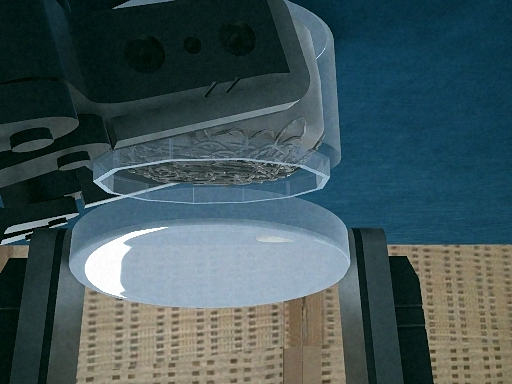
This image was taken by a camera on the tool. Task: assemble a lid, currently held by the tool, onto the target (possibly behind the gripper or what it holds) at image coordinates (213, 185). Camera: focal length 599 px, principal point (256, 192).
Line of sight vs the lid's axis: 70°

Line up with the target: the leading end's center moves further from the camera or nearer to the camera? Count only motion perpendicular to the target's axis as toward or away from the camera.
Further

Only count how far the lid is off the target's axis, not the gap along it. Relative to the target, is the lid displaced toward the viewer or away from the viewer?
Toward the viewer
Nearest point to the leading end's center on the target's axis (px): (214, 245)

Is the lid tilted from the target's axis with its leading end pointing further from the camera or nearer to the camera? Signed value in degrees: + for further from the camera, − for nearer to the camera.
+14
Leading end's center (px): (212, 244)

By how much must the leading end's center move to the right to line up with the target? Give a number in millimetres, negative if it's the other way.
0
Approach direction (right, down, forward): [-0.02, -0.98, 0.18]
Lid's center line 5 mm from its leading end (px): (212, 266)
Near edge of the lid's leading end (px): (211, 187)
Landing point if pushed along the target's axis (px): (211, 183)
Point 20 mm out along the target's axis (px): (214, 272)
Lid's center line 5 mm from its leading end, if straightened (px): (212, 267)

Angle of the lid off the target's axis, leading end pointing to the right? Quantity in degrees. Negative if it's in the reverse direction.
+1
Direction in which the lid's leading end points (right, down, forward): [-0.03, -0.91, 0.42]
